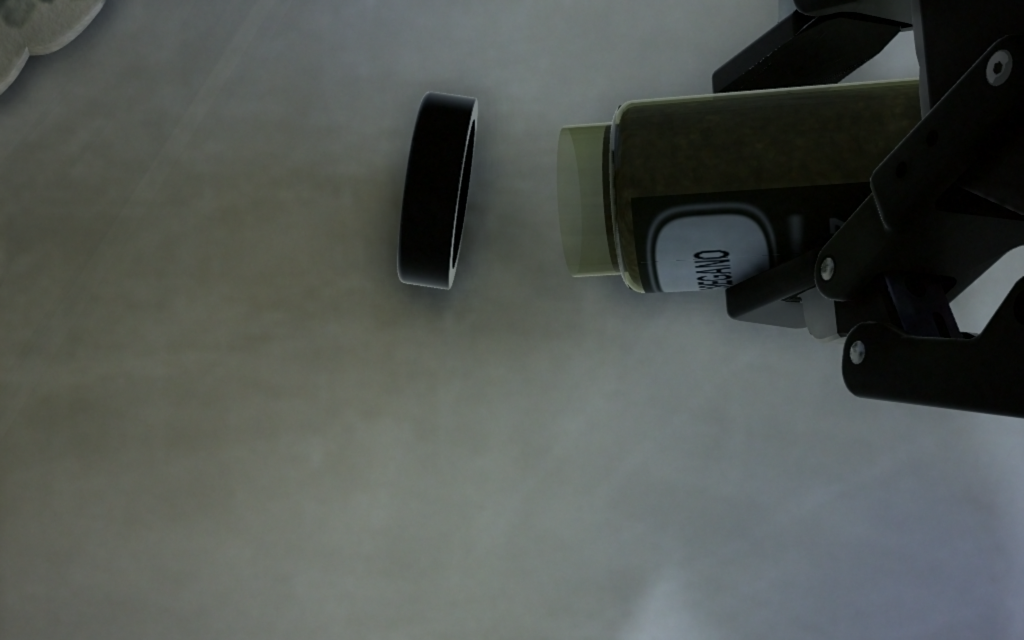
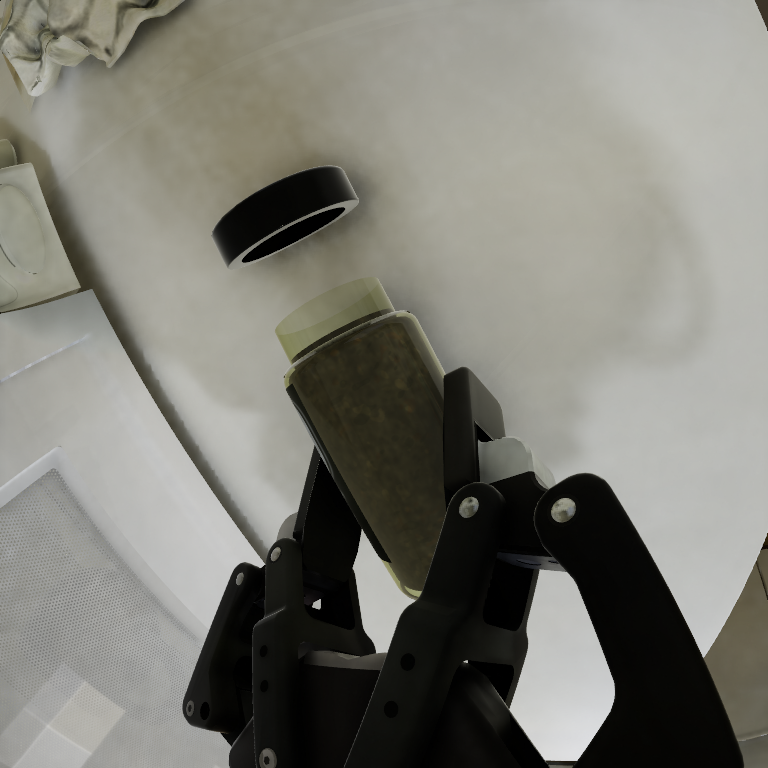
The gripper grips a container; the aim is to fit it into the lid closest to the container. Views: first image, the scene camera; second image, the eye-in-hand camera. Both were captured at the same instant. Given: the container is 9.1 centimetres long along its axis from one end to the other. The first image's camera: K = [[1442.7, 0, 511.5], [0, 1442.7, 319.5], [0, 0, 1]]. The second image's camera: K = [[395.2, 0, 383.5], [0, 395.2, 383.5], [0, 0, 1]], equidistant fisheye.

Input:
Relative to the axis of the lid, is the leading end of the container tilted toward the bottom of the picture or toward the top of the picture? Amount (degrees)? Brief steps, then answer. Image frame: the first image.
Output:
Leading end at [569, 201]
50 mm back along its center line: [791, 186]
If it were straight, that would be at [786, 233]
The difference has a component of 45.9 px toward the top of the picture
At about 4.46 px/mm, that's 45.9 / 4.46 = 10.3 mm
Its back end leans asin(10.3 / 50) = 12° that way, so its leading end points toward the bottom of the picture
=> 12° down

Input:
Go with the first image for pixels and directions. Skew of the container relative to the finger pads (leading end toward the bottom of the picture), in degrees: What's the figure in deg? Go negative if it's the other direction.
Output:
-1

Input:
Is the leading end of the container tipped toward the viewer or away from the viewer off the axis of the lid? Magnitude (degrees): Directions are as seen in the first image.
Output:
10° away

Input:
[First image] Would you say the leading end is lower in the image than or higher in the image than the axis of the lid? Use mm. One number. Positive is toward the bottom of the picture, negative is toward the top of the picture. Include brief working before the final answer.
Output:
Leading end at [569, 201], lid at [463, 194]
Gap along the axis ≈ 24.4 mm
Pushed straight in, it lands at [464, 186]
Its miss has a component of 8.1 px toward the top of the picture
Scale that way ≈ 4.36 px/mm
Offset = 8.1 / 4.36 = 1.9 mm
=> -1.9

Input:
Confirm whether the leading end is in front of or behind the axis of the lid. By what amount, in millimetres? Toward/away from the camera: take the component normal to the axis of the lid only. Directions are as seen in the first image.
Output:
2.6 mm in front

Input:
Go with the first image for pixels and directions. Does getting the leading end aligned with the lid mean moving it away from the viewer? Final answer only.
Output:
Yes
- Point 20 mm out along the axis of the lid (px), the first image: [549, 206]
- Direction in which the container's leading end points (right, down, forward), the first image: [-0.98, 0.05, 0.20]
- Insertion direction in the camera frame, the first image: [-0.99, -0.14, 0.01]
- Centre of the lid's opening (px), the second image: [293, 235]
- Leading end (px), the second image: [327, 306]
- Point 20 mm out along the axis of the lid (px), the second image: [322, 292]
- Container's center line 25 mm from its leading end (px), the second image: [365, 381]
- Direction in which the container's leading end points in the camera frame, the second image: [-0.46, -0.89, -0.03]
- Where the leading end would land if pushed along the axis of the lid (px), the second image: [290, 235]

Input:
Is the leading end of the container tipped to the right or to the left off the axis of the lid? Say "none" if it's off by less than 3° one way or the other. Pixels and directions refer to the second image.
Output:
none
